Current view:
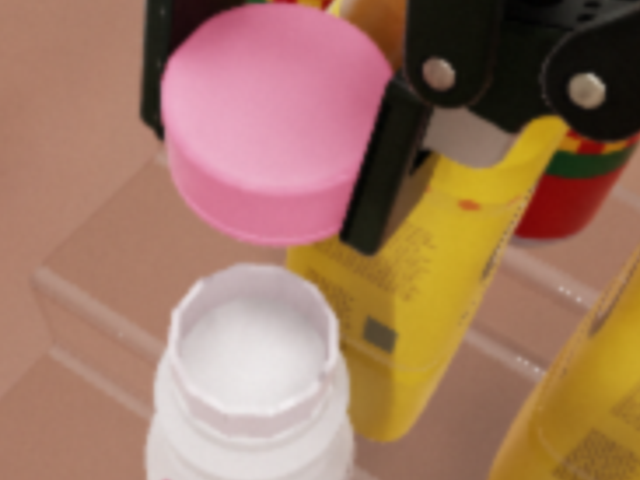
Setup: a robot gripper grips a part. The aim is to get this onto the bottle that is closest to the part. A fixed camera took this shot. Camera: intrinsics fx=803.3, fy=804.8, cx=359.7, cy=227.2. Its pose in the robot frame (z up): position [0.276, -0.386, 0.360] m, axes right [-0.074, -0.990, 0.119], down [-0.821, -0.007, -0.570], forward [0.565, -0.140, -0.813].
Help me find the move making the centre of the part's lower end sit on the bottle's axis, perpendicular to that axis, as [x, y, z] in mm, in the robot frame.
[-21.5, 4.1, 0.0]
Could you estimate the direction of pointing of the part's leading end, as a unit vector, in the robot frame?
[0.12, -0.02, -0.99]
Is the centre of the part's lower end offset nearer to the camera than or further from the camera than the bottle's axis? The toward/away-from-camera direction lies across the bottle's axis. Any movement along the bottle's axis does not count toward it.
Further
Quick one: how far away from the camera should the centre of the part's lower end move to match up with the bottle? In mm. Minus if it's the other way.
-22
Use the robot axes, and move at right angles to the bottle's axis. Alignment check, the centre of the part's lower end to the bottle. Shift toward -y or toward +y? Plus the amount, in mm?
4 mm +y
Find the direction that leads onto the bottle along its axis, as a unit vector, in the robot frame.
[0.00, 0.00, -1.00]
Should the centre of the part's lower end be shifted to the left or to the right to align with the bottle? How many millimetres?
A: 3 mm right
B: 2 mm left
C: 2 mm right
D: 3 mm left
D
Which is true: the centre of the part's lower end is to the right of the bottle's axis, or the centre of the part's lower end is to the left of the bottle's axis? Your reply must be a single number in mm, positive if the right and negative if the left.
3
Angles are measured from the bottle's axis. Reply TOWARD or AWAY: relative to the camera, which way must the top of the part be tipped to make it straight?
AWAY
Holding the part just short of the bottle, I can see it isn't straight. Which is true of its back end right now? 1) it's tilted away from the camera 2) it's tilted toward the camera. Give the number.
2
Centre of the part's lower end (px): (279, 152)
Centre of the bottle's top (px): (254, 335)
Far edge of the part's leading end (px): (282, 67)
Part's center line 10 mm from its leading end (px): (280, 121)
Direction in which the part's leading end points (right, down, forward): [-0.11, 0.47, 0.88]
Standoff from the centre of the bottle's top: 31 mm
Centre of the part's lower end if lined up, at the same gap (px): (257, 251)
